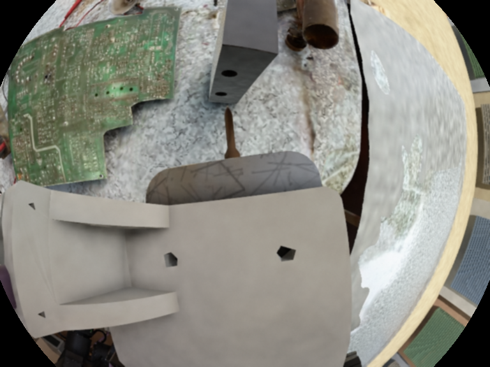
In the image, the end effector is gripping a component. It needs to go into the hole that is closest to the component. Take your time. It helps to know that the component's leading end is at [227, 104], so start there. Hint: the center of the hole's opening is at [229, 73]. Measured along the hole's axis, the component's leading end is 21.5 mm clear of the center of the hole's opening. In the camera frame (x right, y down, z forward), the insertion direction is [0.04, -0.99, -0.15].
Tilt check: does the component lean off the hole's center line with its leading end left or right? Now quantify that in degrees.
Left, 8°
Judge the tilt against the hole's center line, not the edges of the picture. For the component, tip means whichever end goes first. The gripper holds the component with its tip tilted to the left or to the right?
The tip is tilted to the left.
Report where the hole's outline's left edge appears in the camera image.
[221, 73]
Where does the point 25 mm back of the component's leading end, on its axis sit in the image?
[231, 143]
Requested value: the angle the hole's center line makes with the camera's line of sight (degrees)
64°
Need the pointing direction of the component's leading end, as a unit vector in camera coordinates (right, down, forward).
[-0.10, -0.98, -0.14]
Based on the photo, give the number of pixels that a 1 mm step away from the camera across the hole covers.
0.6
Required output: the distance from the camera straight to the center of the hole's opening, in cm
12.4 cm
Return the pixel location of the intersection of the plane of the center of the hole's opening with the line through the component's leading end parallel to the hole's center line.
[229, 73]
